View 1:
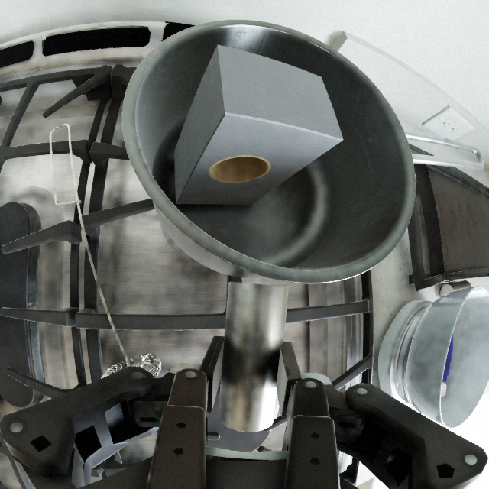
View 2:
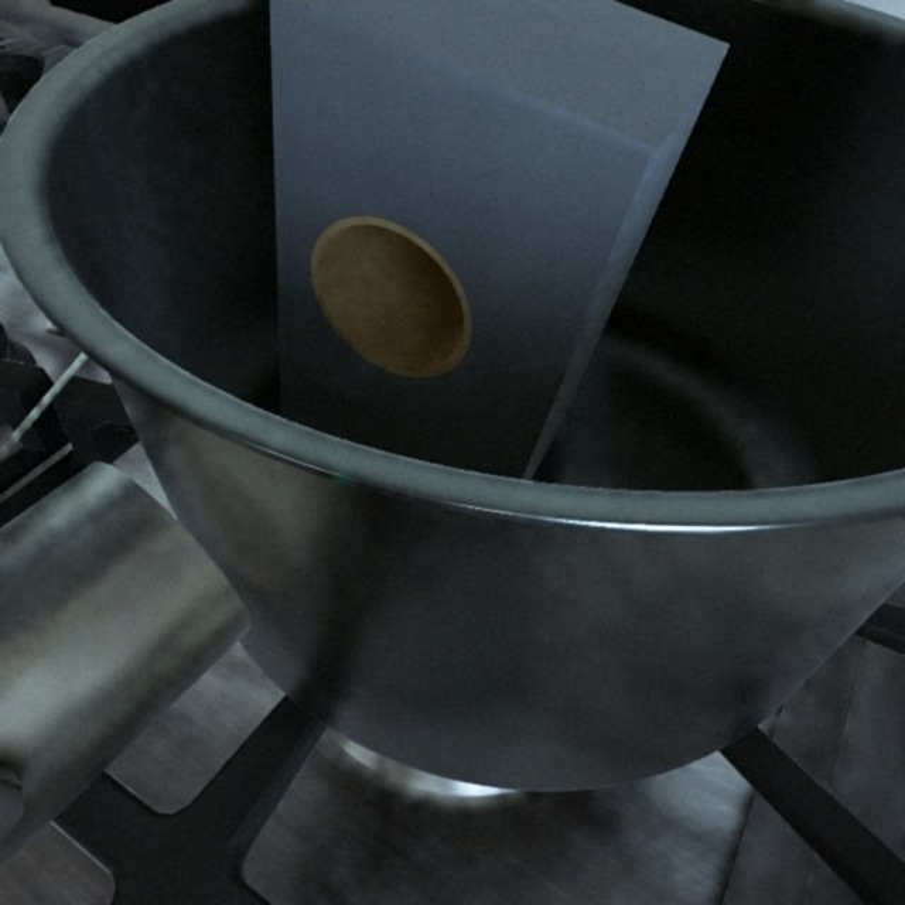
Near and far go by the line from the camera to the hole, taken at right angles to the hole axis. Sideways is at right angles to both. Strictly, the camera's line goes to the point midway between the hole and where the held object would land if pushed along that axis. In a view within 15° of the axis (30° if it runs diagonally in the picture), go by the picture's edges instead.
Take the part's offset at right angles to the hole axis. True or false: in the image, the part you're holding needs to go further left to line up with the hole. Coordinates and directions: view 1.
True
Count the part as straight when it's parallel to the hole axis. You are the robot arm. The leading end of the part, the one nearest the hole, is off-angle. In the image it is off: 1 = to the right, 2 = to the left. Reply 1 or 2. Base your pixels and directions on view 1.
1
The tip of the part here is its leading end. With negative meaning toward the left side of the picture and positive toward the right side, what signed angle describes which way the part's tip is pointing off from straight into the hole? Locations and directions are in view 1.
+12°
